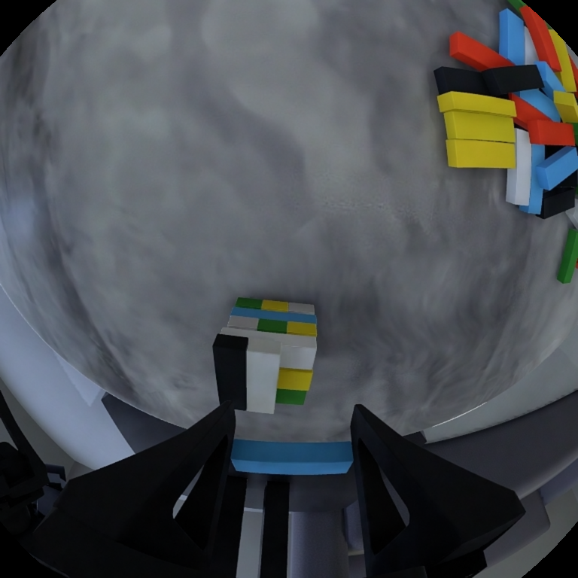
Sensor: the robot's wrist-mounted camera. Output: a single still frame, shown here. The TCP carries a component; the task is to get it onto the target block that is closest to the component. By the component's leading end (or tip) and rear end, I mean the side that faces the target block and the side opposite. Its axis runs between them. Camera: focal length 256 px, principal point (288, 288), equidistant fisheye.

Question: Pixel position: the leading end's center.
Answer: (292, 449)
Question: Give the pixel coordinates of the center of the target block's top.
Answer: (294, 381)
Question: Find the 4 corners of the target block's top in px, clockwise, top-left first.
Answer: (277, 370), (313, 372), (309, 391), (275, 389)
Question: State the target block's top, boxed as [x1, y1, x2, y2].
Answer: [275, 370, 313, 391]
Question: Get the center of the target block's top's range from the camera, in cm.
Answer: 15.0 cm
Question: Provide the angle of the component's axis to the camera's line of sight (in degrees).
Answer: 65.4 degrees
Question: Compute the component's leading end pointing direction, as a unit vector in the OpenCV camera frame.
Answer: [0.02, -0.49, 0.87]
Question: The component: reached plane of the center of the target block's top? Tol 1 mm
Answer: no
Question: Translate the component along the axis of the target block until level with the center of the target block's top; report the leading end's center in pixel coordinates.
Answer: (293, 379)
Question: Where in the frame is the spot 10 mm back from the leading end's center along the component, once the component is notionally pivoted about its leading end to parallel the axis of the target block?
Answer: (291, 468)
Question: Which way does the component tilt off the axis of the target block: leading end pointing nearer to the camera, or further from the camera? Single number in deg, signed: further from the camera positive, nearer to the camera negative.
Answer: -1.2
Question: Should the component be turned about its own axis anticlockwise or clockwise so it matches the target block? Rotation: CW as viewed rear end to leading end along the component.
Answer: clockwise
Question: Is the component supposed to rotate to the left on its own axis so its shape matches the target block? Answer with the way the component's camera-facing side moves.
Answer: no
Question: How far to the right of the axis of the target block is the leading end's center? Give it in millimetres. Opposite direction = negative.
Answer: 0
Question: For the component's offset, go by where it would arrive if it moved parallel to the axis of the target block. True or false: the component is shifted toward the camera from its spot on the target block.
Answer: True
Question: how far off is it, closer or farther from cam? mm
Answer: closer, 2 mm
